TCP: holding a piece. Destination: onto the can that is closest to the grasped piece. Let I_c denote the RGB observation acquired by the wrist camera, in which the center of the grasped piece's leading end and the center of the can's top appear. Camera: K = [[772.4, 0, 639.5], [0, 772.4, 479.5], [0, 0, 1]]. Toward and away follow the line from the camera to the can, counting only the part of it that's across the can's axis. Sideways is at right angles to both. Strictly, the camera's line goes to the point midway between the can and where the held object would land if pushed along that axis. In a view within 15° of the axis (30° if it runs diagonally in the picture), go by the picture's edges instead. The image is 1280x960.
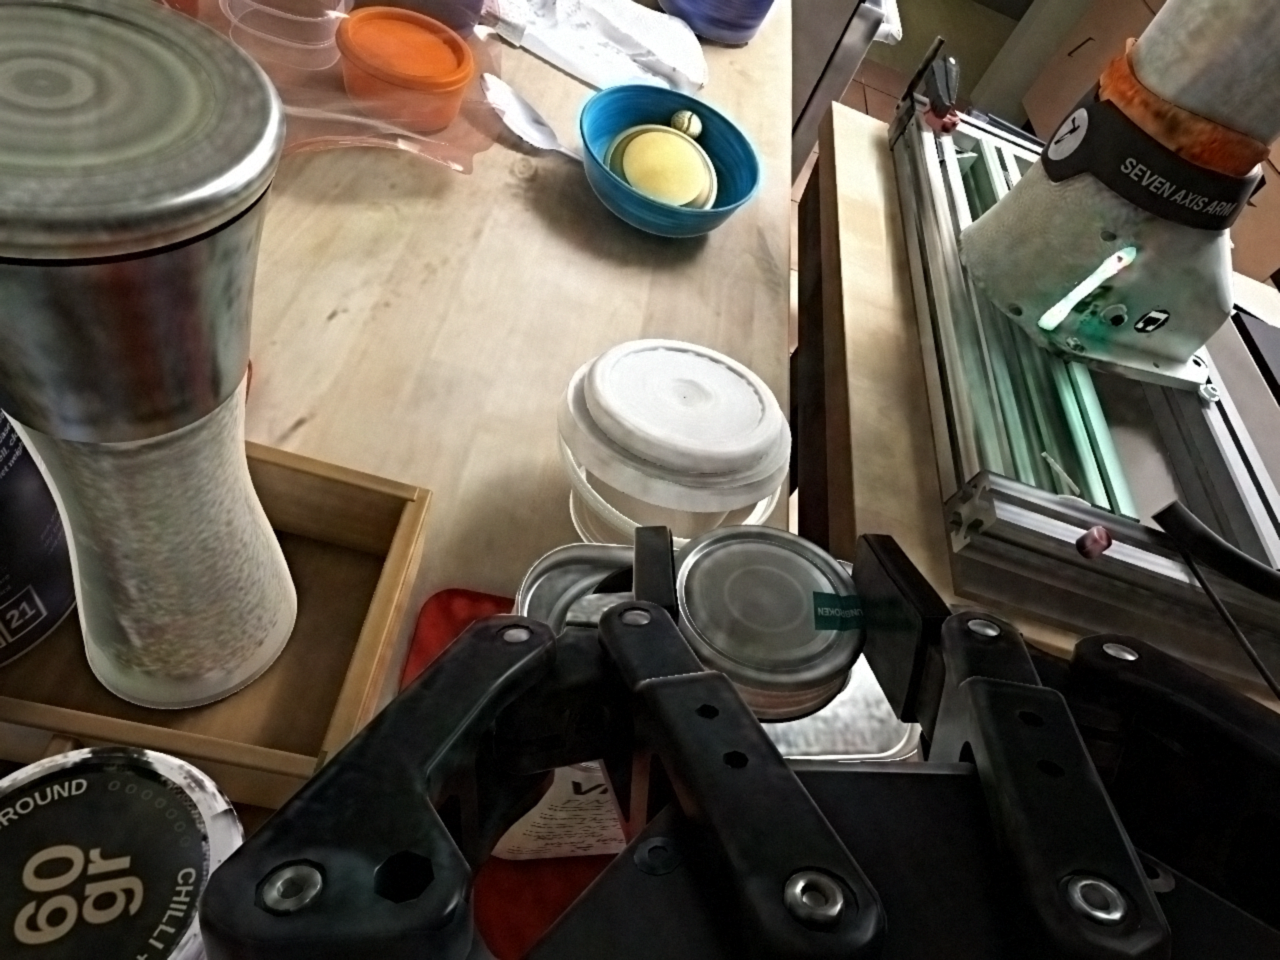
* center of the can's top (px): (659, 632)
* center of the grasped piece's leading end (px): (753, 634)
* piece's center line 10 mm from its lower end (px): (762, 605)
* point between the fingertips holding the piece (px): (757, 570)
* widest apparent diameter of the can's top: 158 px
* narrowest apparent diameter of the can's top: 133 px
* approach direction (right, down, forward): [-0.32, 0.57, 0.76]
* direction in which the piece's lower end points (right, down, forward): [-0.10, 0.73, 0.67]
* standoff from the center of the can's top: 0.0233 m
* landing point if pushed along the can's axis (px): (712, 674)
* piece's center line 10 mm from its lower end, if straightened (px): (773, 614)
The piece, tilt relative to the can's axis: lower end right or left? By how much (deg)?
right, 16°
